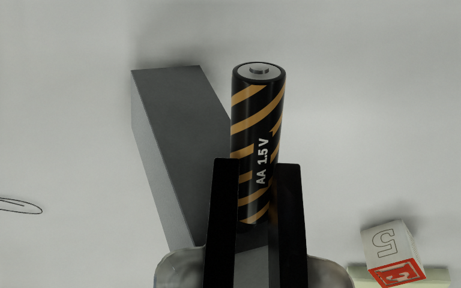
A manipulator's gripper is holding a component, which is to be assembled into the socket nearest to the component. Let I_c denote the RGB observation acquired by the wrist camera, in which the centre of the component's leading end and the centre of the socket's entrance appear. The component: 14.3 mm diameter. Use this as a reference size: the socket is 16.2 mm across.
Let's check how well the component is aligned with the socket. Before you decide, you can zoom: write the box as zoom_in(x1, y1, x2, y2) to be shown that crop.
zoom_in(140, 58, 370, 288)
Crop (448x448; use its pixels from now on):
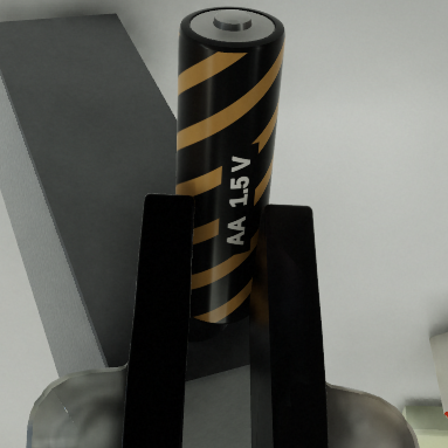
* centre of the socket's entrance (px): [185, 301]
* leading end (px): [216, 296]
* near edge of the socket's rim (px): [173, 339]
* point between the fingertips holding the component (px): [223, 226]
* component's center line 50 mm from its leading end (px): [232, 15]
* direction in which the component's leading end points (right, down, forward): [-0.01, 0.84, 0.55]
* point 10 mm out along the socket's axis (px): [196, 264]
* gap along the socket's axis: 3 mm
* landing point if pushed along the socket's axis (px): [213, 307]
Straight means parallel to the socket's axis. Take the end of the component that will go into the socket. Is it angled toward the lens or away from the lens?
Toward the lens
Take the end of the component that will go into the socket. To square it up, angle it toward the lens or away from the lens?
Away from the lens
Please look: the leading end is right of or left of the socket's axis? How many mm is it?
right, 5 mm
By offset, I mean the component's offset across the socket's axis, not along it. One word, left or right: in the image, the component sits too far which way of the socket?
right
